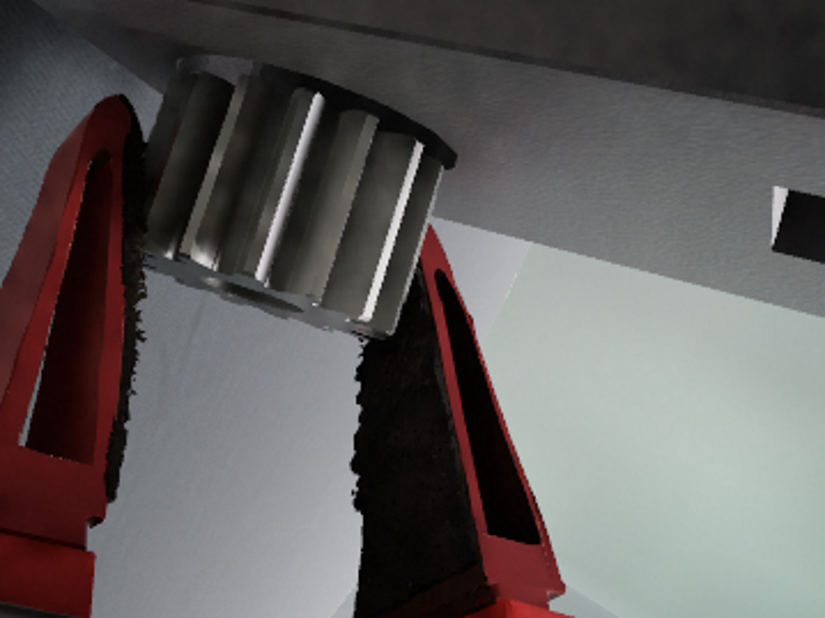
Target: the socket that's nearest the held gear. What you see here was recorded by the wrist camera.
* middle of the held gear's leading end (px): (305, 132)
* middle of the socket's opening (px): (315, 117)
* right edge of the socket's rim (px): (455, 166)
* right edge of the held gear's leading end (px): (442, 177)
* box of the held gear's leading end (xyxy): [169, 69, 444, 185]
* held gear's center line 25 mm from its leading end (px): (252, 293)
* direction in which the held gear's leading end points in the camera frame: [0.30, -0.93, 0.19]
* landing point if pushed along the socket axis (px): (310, 119)
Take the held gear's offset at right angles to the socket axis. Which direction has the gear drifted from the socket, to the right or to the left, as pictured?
It has drifted to the left.
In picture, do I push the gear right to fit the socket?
Yes
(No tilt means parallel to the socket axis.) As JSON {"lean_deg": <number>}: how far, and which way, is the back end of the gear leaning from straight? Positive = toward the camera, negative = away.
{"lean_deg": 3}
